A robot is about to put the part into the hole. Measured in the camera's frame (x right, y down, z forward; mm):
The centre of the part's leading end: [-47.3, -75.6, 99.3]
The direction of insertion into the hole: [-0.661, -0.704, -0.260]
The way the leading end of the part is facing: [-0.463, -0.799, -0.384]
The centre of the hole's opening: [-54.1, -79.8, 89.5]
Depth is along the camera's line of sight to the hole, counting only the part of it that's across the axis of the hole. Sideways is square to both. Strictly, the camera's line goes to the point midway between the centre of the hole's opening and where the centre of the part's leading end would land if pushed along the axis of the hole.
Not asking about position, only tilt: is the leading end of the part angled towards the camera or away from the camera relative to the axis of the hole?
towards
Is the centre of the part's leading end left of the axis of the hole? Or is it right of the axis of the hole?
right
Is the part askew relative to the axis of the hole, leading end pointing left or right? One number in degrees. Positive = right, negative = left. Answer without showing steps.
13
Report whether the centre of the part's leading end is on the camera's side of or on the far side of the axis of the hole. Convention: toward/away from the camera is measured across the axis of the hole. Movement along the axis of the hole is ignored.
far side
